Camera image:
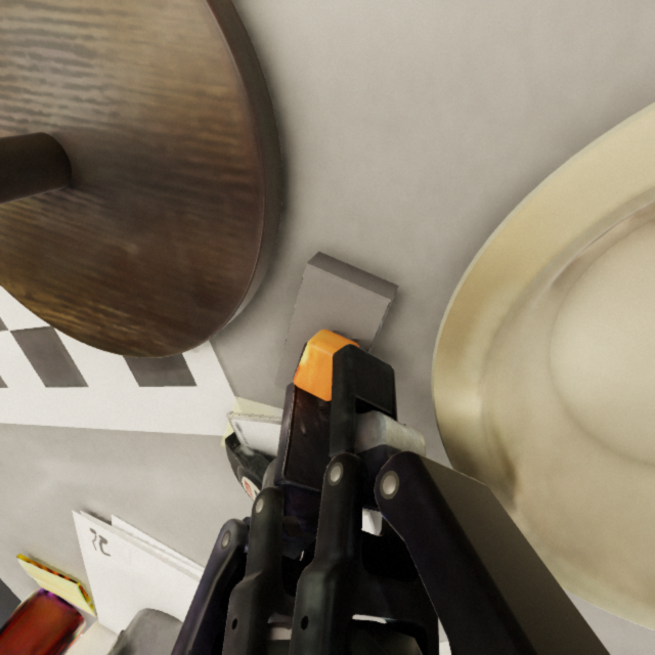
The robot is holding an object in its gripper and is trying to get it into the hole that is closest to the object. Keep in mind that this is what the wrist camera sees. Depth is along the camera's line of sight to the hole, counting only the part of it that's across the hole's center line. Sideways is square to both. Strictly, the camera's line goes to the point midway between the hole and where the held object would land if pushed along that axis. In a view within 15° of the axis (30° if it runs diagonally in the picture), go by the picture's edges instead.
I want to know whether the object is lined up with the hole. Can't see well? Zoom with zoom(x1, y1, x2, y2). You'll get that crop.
zoom(220, 230, 410, 420)
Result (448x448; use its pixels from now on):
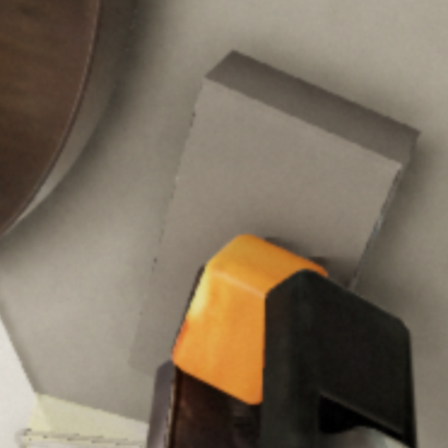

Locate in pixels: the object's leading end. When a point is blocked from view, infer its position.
(266, 300)

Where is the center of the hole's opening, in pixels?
(233, 330)

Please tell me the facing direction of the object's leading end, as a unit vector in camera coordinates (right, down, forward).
[0.45, -0.35, 0.82]

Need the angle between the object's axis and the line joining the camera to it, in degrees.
36.5 degrees

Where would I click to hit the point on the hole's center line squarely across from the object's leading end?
(227, 339)

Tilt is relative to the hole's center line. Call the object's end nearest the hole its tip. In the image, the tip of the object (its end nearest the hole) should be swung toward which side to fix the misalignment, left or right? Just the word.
left

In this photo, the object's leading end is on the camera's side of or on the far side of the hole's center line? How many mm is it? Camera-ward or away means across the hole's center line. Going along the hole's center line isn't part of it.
camera's side, 11.2 mm

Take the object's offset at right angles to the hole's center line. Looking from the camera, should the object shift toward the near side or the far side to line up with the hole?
Far side
